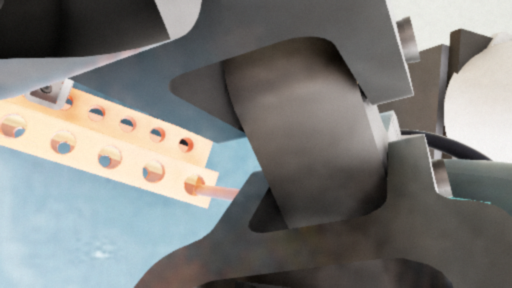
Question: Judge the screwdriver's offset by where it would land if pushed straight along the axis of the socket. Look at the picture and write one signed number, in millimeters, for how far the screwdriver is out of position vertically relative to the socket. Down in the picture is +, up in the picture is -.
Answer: +1.5 mm
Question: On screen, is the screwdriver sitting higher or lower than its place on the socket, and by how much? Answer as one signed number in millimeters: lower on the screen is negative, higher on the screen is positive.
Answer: -1.5 mm
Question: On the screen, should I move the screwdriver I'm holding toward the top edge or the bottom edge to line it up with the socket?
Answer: top
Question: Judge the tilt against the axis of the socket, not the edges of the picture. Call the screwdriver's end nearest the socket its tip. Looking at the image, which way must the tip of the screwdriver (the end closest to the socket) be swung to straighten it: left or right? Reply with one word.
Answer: right
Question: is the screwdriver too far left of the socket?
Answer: yes
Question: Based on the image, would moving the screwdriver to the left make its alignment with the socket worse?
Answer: Yes
